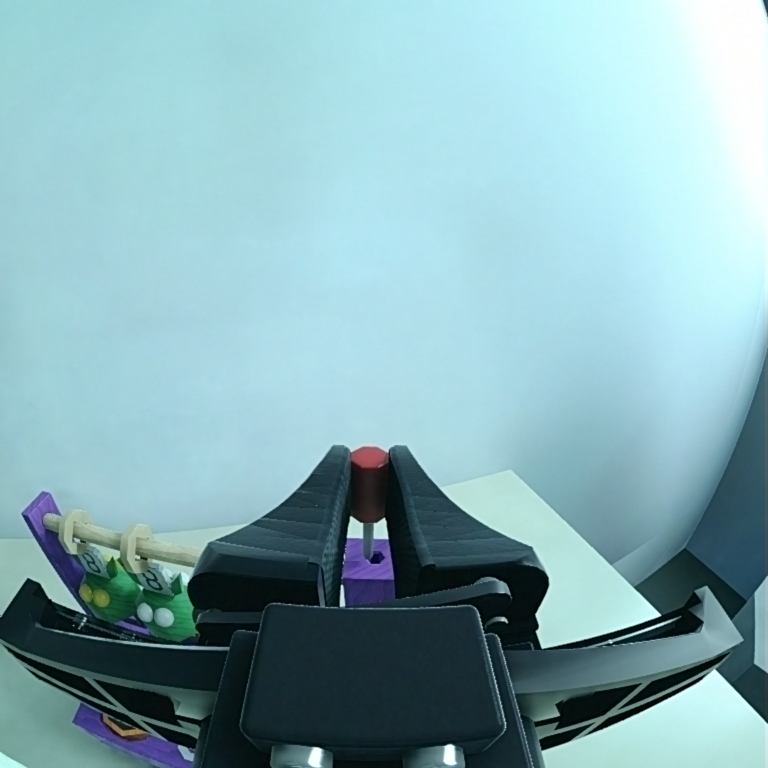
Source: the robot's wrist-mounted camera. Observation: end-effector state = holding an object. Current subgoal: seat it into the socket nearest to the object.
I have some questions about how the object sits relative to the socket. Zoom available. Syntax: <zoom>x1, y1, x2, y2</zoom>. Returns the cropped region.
<zoom>300, 490, 410, 600</zoom>
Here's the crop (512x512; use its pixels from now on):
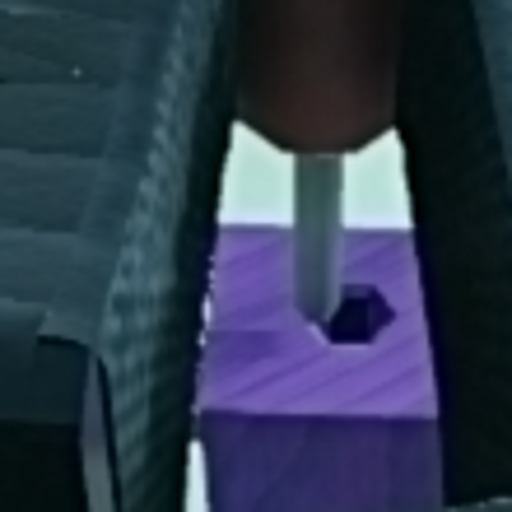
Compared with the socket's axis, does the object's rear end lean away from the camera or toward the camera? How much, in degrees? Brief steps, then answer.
Leading end at (315, 317)
30 mm back along its center line: (320, 44)
If it were straight, that would be at (312, 49)
The difference has a component of 4.3 px away from the camera
At about 8.79 px/mm, that's 4.3 / 8.79 = 0.5 mm
Its rear end leans asin(0.5 / 30) = 1° that way, so its leading end points toward the camera
Answer: Away, 1 deg
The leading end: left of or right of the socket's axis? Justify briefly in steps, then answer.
Leading end at (315, 317), socket at (348, 314)
Gap along the axis ≈ 2.7 mm
Pushed straight in, it lands at (315, 338)
Its miss has a component of 32.5 px left
Scale that way ≈ 11.9 px/mm
Offset = 32.5 / 11.9 = 2.7 mm
Answer: Left
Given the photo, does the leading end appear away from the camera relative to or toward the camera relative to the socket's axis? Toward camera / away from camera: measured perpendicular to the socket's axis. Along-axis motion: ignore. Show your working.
Leading end at (315, 317), socket at (348, 314)
Gap along the axis ≈ 2.7 mm
Pushed straight in, it lands at (315, 338)
Its miss has a component of 24.7 px toward the camera
Scale that way ≈ 8.71 px/mm
Offset = 24.7 / 8.71 = 2.8 mm
Answer: Toward
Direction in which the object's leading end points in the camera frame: [-0.04, 0.93, 0.37]
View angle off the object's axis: 42 deg
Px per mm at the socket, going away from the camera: 8.6
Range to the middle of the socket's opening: 15.6 cm
